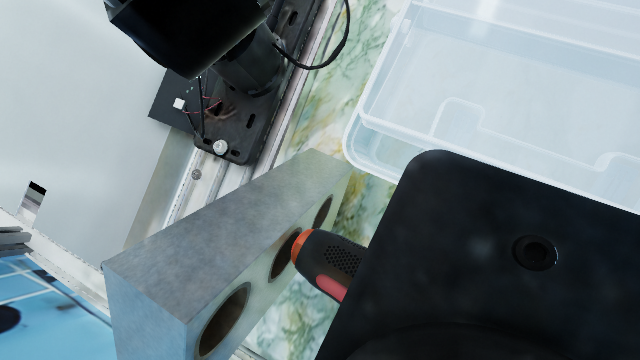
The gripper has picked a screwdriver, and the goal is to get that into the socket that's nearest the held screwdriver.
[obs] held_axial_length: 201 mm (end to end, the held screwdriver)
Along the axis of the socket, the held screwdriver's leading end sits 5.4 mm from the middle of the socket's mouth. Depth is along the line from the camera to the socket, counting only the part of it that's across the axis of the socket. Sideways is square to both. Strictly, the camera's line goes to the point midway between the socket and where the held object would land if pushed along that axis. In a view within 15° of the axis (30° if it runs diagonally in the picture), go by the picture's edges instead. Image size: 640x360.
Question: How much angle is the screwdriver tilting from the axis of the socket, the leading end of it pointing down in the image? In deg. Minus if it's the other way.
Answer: -1
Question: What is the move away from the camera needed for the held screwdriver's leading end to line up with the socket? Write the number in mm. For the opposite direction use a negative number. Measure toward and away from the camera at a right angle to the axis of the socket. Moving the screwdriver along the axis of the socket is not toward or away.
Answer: 13.9
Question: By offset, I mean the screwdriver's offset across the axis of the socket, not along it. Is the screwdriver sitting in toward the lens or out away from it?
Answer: in
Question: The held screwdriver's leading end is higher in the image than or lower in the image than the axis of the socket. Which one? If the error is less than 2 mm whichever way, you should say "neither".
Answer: Higher
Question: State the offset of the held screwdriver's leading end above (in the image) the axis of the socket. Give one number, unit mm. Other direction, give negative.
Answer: 8.4
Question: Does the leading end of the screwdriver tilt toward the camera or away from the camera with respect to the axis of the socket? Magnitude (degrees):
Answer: Away, 1 degree
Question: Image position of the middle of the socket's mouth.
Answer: (285, 254)
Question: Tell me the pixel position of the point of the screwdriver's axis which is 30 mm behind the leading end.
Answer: (346, 271)
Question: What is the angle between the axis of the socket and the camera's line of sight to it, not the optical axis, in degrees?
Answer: 75 degrees
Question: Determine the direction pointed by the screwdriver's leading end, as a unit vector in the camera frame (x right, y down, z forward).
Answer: [-0.86, -0.42, 0.28]
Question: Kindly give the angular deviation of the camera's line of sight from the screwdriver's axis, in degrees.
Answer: 75 degrees
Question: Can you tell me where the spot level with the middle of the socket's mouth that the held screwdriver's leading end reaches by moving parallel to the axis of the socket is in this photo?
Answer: (287, 237)
